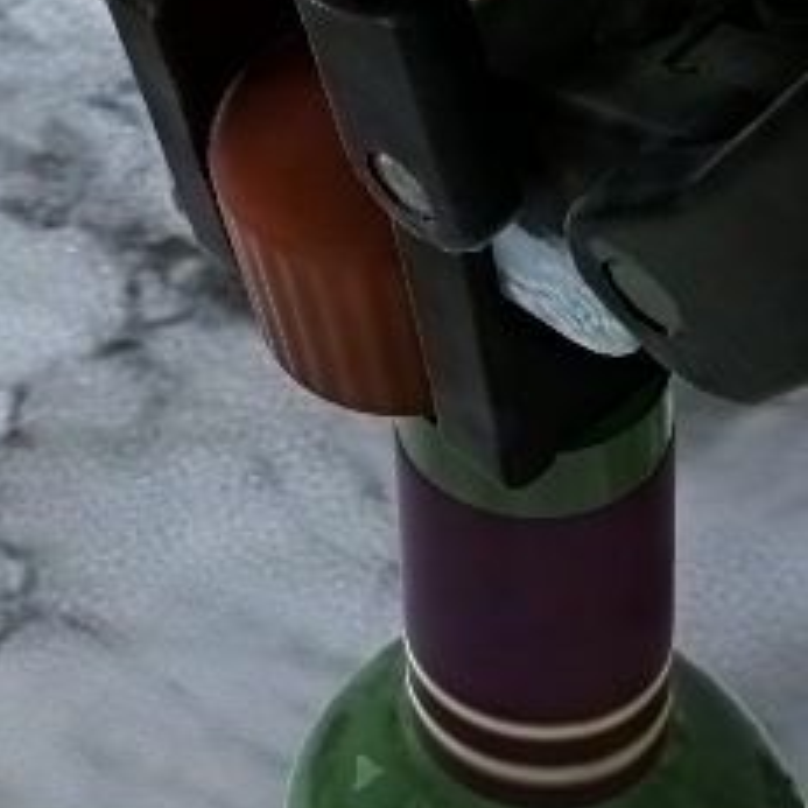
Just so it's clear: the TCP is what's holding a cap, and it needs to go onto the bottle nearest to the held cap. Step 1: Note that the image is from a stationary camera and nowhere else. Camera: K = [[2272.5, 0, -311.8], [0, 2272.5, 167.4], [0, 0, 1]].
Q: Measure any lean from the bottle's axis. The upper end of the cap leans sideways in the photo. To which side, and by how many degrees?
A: Left, 5°
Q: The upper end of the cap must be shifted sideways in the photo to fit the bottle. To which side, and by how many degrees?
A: Right, 5°
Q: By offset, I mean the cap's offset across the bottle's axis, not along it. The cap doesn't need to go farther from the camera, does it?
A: No, it doesn't.
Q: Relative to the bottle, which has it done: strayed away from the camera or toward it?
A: away
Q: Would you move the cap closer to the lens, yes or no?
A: Yes
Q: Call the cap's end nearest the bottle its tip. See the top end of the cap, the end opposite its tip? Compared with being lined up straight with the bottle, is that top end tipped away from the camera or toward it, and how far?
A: Toward the camera, 9 degrees.
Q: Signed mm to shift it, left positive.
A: -8.8 mm
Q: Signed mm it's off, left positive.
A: 8.8 mm
